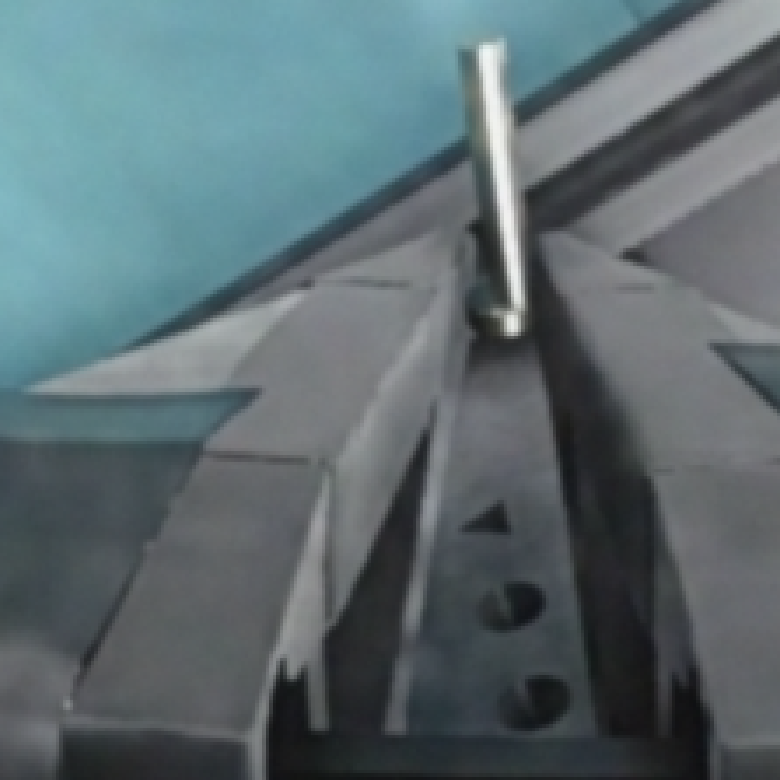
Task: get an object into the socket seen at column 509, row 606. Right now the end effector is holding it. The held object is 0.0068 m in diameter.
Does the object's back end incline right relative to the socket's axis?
yes
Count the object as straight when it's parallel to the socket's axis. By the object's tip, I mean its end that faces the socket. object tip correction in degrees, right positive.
8
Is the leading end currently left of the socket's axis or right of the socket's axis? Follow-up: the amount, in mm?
8.3 mm right
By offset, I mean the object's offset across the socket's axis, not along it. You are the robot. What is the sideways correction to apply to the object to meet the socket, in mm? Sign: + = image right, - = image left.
-8.3 mm
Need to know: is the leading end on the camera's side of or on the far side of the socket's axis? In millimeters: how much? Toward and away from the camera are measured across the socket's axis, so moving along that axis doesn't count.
2.4 mm to the far side
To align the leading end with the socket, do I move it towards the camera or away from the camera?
towards
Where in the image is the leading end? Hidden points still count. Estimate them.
[503, 320]
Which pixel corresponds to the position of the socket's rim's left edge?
[474, 618]
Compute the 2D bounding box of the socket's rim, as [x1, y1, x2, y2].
[474, 582, 545, 631]
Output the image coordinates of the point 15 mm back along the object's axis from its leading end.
[483, 176]
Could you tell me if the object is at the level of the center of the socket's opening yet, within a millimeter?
no
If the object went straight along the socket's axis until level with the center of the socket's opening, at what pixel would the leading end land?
[583, 566]
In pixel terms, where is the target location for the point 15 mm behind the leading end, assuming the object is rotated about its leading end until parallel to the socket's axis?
[459, 181]
